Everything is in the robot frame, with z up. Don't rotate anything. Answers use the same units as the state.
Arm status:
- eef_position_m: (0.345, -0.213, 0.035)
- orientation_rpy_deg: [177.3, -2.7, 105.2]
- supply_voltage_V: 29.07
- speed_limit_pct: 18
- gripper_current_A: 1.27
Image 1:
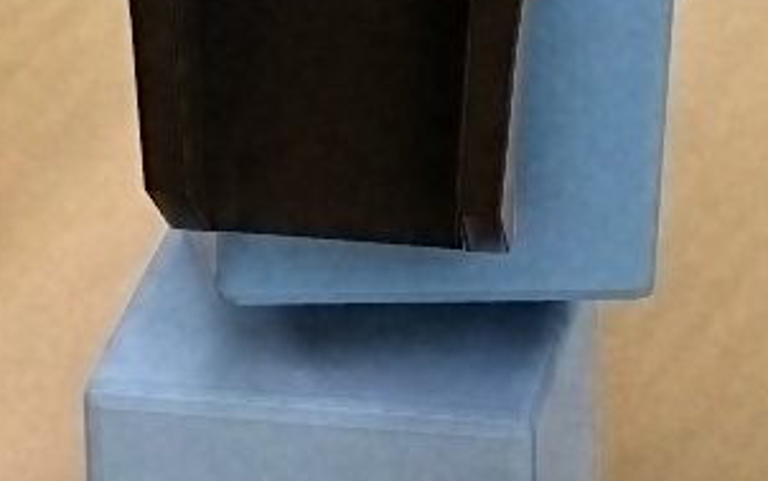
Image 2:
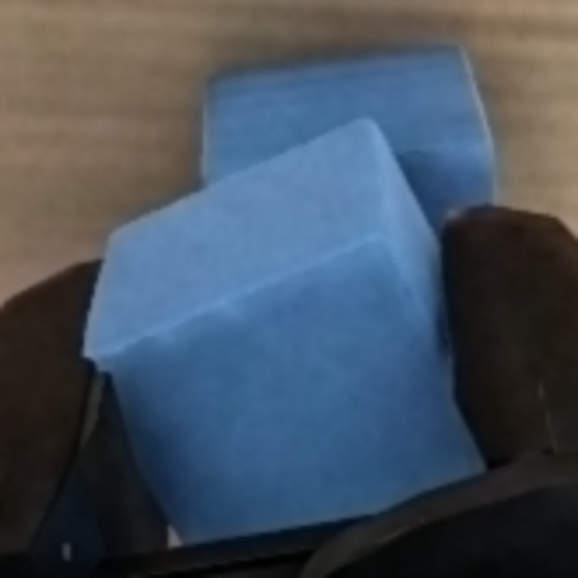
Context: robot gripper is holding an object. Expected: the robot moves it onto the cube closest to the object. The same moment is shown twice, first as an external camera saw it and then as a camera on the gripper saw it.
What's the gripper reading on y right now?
-0.213 m

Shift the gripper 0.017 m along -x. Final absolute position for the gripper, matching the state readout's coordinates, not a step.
(0.328, -0.213, 0.035)

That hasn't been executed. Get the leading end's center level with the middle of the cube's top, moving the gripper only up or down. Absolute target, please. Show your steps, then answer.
Now at (0.345, -0.213, 0.035)
Move by (0.000, 0.000, -0.003)
x: 0.345 + 0.000 = 0.345
y: -0.213 + 0.000 = -0.213
z: 0.035 - 0.003 = 0.032
Answer: (0.345, -0.213, 0.032)
